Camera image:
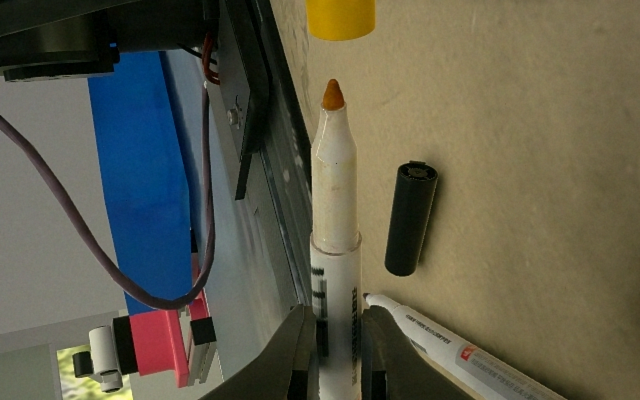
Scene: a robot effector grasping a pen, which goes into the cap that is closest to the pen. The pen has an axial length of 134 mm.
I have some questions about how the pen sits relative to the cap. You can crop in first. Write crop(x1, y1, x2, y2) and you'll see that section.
crop(170, 0, 470, 300)
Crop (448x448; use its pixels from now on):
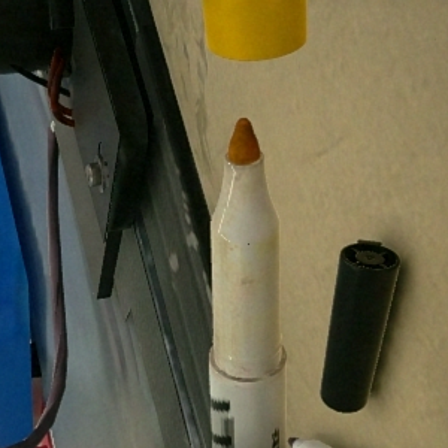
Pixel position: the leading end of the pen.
[243, 119]
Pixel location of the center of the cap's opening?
[257, 41]
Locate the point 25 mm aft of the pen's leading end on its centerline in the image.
[246, 302]
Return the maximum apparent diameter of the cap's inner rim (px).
86
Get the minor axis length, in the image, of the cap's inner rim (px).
33
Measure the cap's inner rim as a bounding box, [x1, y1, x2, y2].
[214, 24, 300, 58]
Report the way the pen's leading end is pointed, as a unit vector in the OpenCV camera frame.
[-0.03, -0.78, -0.63]
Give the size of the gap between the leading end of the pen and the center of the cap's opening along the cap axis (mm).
6
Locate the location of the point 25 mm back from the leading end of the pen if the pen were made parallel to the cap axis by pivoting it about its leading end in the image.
[258, 308]
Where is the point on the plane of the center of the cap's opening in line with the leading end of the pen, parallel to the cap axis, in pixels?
[239, 65]
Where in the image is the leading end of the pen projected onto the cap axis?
[260, 92]
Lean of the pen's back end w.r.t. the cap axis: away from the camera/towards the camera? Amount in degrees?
3.0 degrees away
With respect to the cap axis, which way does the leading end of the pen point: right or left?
Right
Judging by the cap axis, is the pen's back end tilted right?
No
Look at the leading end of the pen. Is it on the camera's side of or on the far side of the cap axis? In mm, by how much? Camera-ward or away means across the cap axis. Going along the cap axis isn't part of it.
6 mm to the camera's side
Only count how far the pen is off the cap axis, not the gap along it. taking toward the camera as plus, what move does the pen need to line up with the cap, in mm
-6 mm
